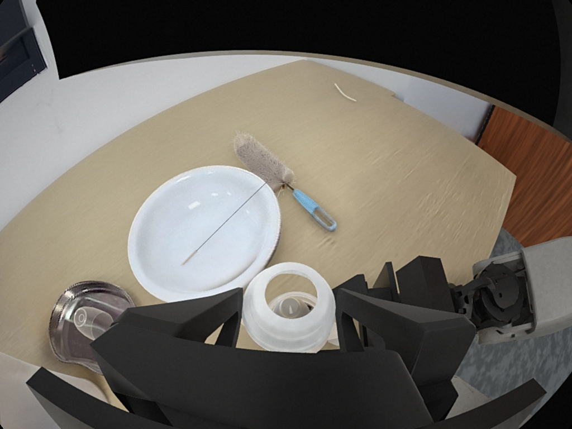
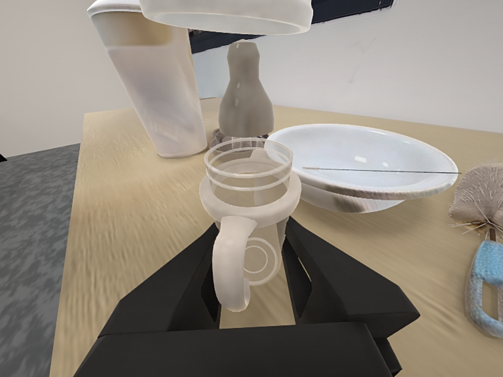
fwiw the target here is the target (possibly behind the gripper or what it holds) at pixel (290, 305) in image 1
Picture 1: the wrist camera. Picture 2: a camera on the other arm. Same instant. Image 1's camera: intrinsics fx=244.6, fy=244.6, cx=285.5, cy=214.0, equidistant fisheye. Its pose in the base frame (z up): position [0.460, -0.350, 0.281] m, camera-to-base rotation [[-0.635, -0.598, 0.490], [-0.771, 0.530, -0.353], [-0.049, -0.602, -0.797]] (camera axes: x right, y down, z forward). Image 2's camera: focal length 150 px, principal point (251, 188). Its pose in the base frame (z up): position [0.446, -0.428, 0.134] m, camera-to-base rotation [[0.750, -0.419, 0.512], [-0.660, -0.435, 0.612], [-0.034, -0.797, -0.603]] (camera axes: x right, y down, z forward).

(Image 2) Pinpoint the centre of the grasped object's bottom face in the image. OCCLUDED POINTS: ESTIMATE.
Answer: (231, 27)
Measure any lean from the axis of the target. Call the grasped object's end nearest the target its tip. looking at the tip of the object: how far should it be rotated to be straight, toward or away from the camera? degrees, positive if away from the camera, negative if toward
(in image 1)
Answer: +4°
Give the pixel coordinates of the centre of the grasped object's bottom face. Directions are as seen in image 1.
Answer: (288, 309)
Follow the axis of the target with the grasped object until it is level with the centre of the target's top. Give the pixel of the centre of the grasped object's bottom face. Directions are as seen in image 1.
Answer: (288, 311)
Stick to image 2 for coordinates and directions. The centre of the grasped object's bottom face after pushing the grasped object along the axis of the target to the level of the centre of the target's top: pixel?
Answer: (232, 42)
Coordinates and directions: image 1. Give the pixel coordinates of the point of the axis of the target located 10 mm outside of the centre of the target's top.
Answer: (289, 300)
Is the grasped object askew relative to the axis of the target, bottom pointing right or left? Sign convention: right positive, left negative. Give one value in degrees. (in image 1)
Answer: -6
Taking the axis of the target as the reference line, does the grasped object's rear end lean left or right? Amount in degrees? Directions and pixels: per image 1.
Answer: 6 deg right
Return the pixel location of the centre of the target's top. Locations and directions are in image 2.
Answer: (242, 41)
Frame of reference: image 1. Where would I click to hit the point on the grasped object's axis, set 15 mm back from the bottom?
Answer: (290, 300)
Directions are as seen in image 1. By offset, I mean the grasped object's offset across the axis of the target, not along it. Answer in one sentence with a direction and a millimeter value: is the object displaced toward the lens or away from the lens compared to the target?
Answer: It is displaced 4 mm toward the lens.
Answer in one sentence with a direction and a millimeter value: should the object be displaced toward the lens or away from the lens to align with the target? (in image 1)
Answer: It should be displaced 4 mm away from the lens.
